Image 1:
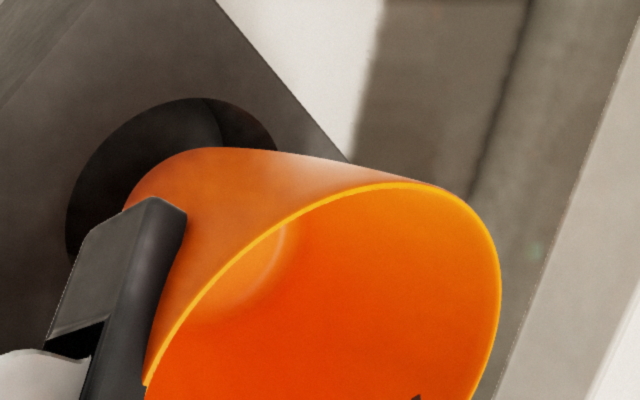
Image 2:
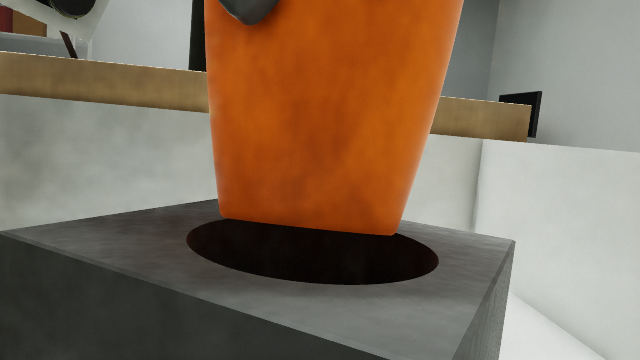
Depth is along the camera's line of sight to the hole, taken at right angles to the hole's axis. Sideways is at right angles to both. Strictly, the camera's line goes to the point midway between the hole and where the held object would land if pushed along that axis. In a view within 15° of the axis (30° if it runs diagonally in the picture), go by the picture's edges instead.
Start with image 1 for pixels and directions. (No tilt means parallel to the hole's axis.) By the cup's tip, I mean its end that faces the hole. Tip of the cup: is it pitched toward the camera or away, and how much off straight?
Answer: Away, 10°

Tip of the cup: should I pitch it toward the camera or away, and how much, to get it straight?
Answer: Toward, 10°

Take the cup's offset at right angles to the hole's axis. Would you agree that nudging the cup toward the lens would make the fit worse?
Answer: No
